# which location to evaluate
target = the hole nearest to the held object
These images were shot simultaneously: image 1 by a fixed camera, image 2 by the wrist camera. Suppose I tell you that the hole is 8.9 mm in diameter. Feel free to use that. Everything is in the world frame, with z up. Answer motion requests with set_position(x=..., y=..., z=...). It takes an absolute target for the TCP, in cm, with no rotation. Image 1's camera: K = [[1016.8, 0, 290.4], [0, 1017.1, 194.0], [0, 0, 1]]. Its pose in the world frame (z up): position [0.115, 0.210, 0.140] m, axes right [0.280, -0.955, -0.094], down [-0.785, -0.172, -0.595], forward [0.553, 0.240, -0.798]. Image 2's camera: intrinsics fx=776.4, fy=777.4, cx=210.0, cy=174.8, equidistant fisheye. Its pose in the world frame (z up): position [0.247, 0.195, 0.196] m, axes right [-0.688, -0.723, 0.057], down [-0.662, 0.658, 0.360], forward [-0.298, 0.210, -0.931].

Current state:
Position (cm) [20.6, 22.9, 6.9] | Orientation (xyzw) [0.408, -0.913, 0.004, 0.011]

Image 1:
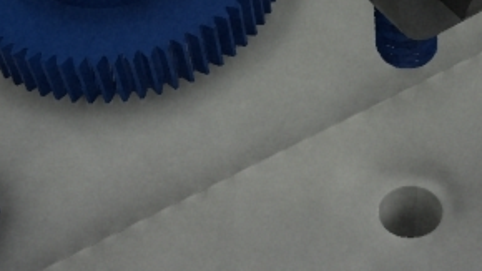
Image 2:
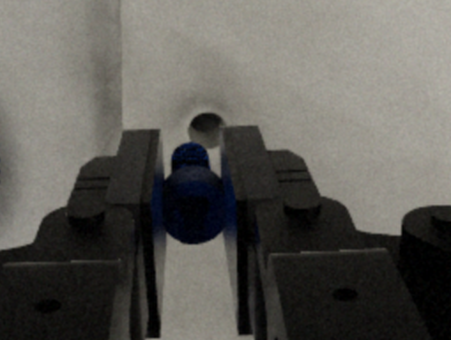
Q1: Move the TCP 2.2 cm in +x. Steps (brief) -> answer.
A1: Now at [20.6, 22.9, 6.9]
Move by [2.2, 0.0, 0.0]
x: 20.6 + 2.2 = 22.8
y: 22.9 + 0.0 = 22.9
z: 6.9 + 0.0 = 6.9
=> set_position(x=22.8, y=22.9, z=6.9)
